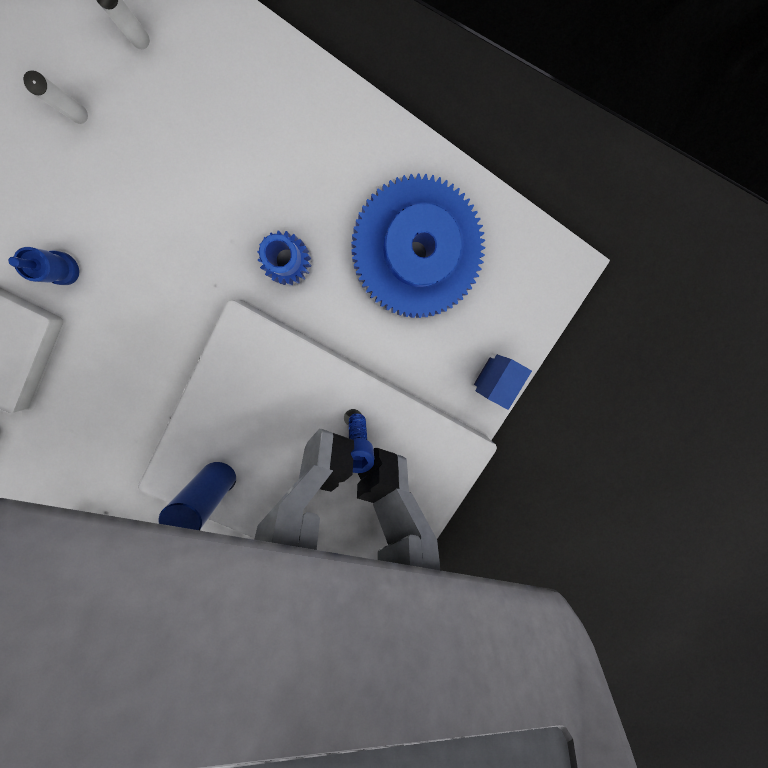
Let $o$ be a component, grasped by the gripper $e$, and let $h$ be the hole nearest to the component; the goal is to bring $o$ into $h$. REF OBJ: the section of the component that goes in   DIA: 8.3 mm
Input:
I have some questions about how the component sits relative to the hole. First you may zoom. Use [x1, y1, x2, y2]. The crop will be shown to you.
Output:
[310, 400, 410, 500]
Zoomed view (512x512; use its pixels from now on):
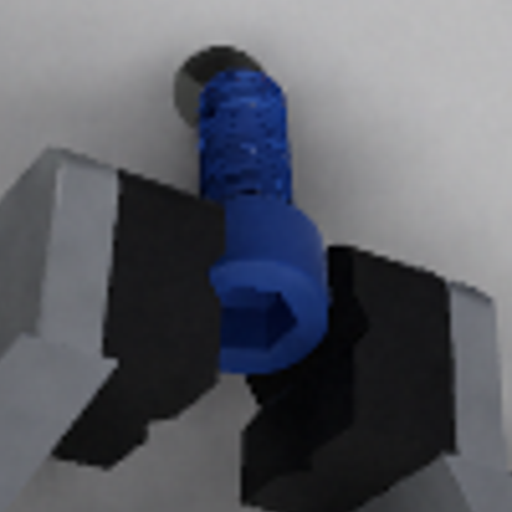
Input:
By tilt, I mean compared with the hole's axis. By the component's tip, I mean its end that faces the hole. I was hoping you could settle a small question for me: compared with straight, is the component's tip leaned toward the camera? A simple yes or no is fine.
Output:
Yes
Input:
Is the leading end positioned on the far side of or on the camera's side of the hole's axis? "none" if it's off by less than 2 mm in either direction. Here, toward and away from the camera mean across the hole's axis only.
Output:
none
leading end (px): (241, 100)
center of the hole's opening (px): (220, 91)
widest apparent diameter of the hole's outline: 94 px
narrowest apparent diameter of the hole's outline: 88 px
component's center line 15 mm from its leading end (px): (245, 207)
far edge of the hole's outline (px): (220, 136)
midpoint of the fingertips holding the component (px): (240, 237)
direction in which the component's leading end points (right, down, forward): [-0.09, -0.53, 0.84]
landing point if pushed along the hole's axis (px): (241, 89)
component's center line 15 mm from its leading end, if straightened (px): (242, 155)
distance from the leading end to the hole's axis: 2 mm
